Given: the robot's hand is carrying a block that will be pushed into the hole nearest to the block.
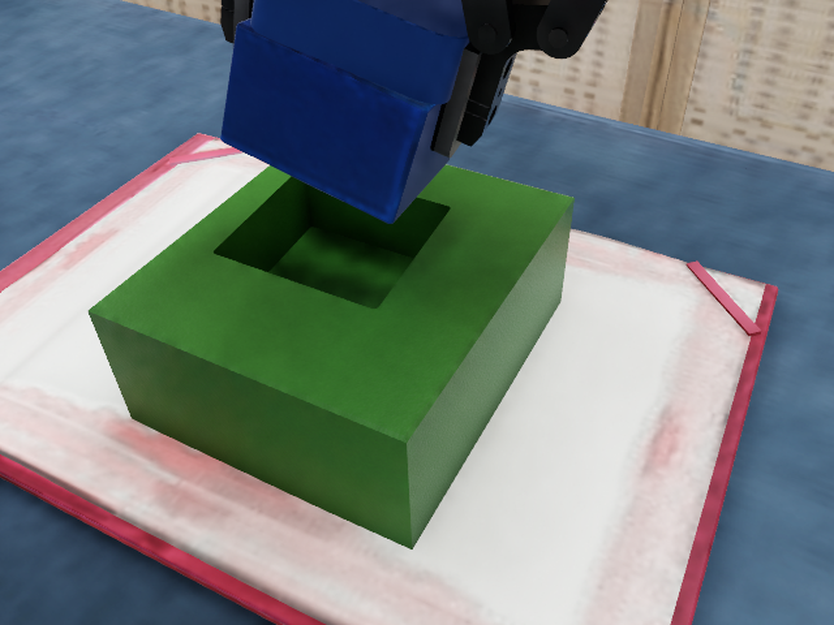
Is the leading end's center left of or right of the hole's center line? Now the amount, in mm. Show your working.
Leading end at (341, 152), hole at (335, 229)
Gap along the axis ≈ 29.5 mm
Pushed straight in, it lands at (348, 224)
Its miss has a component of 14.0 px right
Scale that way ≈ 2.79 px/mm
Offset = 14.0 / 2.79 = 5.0 mm
Answer: right, 5.0 mm
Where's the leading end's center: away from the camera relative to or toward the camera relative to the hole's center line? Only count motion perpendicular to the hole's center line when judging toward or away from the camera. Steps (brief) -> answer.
Leading end at (341, 152), hole at (335, 229)
Gap along the axis ≈ 29.5 mm
Pushed straight in, it lands at (348, 224)
Its miss has a component of 3.5 px away from the camera
Scale that way ≈ 1.62 px/mm
Offset = 3.5 / 1.62 = 2.2 mm
Answer: away
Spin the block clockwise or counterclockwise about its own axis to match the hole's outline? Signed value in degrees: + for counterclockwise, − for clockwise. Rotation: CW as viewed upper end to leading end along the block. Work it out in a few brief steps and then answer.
Across its leading end, its midline runs from (260, 113) to (426, 193)
Matched to the hole, that would run from (263, 111) to (424, 195)
So it's rolled about 3° counterclockwise
Answer: -3
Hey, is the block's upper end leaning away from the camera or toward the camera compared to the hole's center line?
away
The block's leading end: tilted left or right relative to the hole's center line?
left
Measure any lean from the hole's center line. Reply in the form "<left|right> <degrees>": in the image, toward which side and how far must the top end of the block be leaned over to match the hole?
left 18
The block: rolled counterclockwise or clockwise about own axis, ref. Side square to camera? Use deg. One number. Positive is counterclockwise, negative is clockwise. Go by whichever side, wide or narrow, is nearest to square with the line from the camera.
-22
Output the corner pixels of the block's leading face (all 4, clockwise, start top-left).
(209, 137), (302, 93), (457, 165), (389, 226)
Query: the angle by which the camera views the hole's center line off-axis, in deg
54 deg
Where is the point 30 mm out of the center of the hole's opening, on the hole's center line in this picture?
(326, 155)
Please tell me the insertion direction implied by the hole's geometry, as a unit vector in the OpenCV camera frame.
[0.02, 0.74, 0.67]
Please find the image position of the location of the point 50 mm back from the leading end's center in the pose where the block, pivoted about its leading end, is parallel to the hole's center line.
(326, 2)
